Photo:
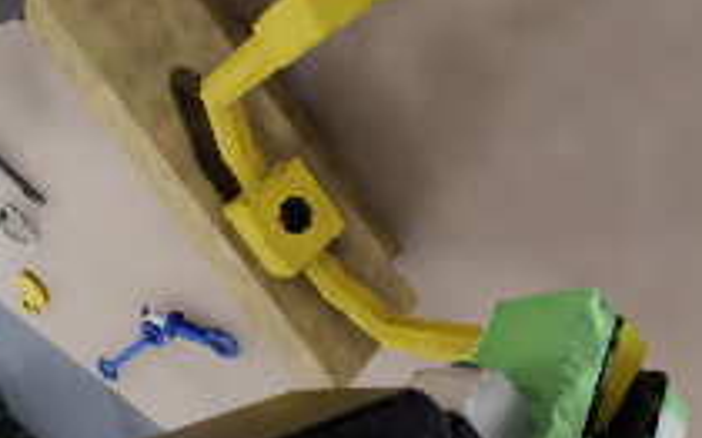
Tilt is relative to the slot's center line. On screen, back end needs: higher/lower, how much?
Higher, 2°

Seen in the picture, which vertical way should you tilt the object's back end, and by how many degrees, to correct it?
Up, 2°

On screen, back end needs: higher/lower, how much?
Higher, 2°

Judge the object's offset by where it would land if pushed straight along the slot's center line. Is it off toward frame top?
No

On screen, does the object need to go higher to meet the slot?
Yes

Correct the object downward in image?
No
